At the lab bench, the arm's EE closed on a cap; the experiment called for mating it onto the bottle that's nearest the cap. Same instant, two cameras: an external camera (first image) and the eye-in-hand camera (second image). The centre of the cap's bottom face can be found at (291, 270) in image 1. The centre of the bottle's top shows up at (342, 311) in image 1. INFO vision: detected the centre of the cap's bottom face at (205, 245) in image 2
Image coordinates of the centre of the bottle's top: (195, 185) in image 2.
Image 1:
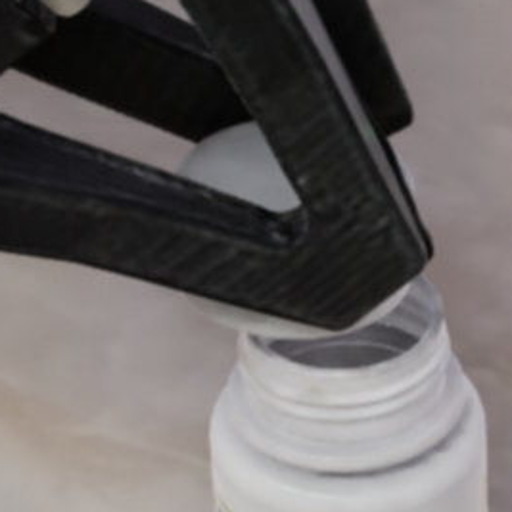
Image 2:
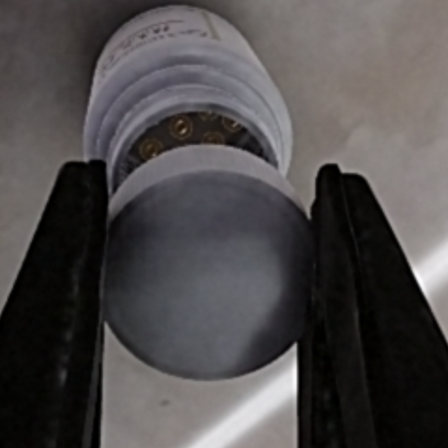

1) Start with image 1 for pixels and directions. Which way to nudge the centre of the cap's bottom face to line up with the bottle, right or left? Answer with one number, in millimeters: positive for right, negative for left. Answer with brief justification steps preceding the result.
Leading end at (291, 270), bottle at (342, 311)
Gap along the axis ≈ 7.6 mm
Pushed straight on, it lands at (294, 319)
Its miss has a component of 48.7 px left
Scale that way ≈ 8.29 px/mm
Offset = 48.7 / 8.29 = 5.9 mm
=> +5.9

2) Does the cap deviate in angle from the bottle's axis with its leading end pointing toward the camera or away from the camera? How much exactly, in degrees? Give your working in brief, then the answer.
Leading end at (291, 270)
10 mm back along its center line: (293, 200)
If it were straight, that would be at (287, 202)
The difference has a component of 1.8 px away from the camera
At about 5.03 px/mm, that's 1.8 / 5.03 = 0.4 mm
Its tail end leans asin(0.4 / 10) = 2° that way, so its leading end points toward the camera
=> Toward, 2°

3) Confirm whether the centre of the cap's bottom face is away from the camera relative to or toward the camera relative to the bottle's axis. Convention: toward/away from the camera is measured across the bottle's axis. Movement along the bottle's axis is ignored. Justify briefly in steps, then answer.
Image 1: leading end at (291, 270), bottle at (342, 311)
Image 2: leading end at (205, 245), bottle at (195, 185)
Let g be the gap along the axis, d the offset away from image 1's camera, and s the offset to the right in image 1
s ≈ -5.9 mm
In image 1 it looks 5.2 mm out along the axis: 0.79 g + 0.61 d = 5.2
In image 2 it looks -0.3 mm across the axis (right is positive): -0.97 d + 0.25 s = -0.3
Solving: g = 7.5 mm, d = -1.2 mm
=> Toward
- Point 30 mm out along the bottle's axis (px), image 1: (333, 109)
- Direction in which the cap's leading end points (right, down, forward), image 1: [-0.07, 0.81, 0.58]
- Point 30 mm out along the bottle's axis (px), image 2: (214, 282)
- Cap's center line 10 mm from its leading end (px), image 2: (208, 273)
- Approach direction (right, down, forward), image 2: [-0.05, -0.40, 0.91]
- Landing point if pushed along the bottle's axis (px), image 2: (200, 223)
